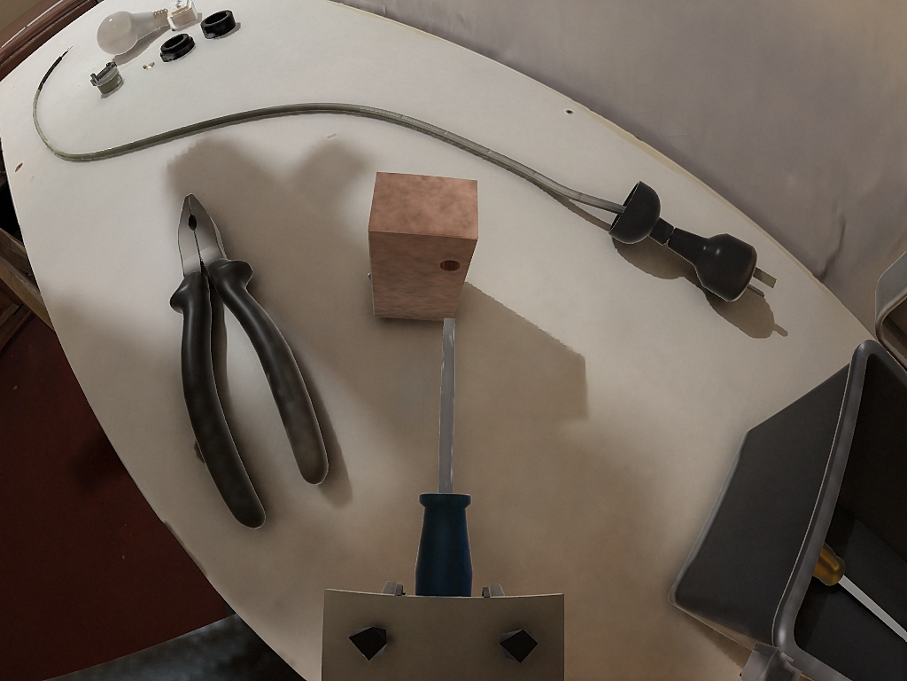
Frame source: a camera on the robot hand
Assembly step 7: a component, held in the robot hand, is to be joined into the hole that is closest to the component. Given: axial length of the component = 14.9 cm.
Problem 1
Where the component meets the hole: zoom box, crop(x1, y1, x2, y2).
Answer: crop(360, 200, 590, 430)
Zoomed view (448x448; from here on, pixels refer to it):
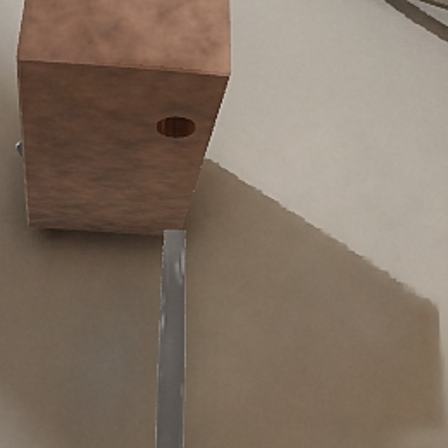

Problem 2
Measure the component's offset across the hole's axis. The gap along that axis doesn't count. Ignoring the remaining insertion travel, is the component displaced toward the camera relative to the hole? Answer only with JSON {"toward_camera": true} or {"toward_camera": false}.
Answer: {"toward_camera": true}
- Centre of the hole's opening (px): [176, 127]
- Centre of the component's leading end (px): [174, 230]
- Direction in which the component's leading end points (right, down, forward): [0.02, -0.93, 0.36]

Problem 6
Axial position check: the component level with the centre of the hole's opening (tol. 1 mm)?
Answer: No
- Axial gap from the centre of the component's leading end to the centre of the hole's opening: 27.5 mm
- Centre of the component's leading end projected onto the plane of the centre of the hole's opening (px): [177, 112]
